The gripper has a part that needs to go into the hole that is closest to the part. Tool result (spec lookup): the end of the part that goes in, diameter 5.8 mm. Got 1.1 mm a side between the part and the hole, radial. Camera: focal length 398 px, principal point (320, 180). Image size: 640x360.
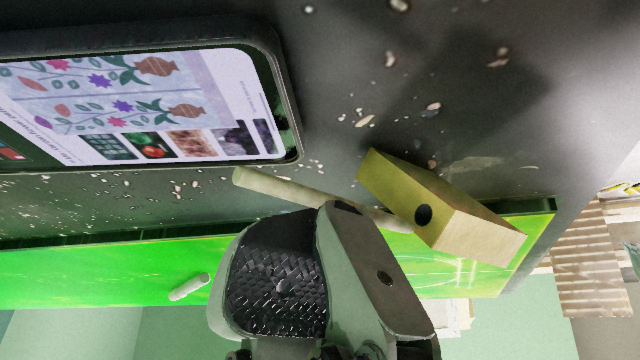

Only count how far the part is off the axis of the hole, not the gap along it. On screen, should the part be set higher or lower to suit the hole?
higher

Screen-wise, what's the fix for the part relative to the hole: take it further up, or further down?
Take it further up on the screen.

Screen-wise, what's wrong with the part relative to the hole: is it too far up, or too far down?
It's too far down on the screen.

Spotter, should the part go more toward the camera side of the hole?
Yes

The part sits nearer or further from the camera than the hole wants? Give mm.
Further, 1.5 mm.

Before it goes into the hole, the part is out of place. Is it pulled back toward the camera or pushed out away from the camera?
Pushed out
